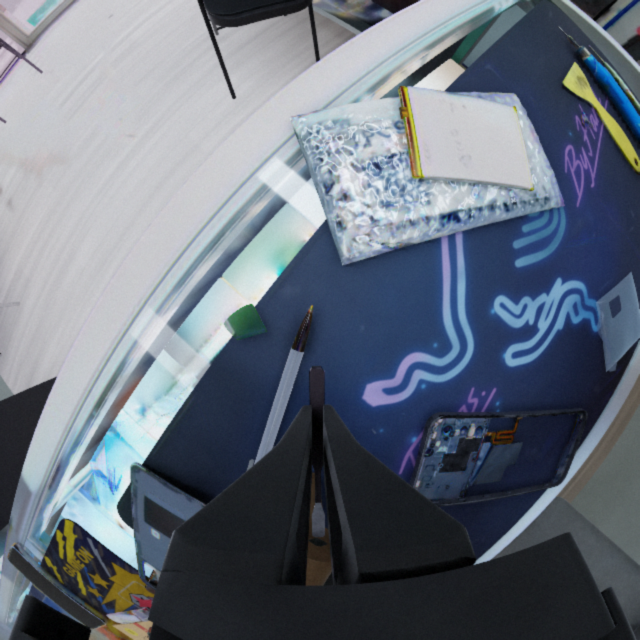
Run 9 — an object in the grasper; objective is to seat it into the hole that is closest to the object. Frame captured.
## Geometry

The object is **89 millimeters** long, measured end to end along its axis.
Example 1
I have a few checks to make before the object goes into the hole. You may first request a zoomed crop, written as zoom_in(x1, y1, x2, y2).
zoom_in(270, 460, 370, 560)
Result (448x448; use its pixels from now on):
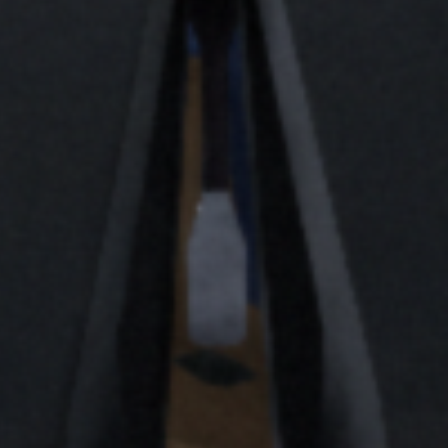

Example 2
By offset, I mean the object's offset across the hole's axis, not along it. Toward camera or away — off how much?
1.9 mm away from the camera.

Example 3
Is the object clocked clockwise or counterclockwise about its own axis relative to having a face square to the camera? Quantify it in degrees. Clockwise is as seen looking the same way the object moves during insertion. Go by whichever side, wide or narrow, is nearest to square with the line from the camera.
Unclear from this view: somewhere between 14 degrees clockwise and 14 degrees counterclockwise. A closer look or another angle would help.

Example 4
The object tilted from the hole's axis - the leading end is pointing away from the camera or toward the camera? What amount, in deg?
10 degrees away

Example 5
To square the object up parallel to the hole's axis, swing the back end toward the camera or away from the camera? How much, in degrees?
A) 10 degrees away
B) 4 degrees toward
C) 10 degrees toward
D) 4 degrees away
A

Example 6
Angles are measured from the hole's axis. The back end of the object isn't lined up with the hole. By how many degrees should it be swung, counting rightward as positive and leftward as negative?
+16°

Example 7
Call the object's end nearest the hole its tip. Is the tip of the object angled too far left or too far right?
Too far right
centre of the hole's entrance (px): (215, 368)
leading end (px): (217, 345)
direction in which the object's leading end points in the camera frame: [0.00, 0.98, 0.17]
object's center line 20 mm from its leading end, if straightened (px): (279, 219)
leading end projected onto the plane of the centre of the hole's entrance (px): (212, 355)
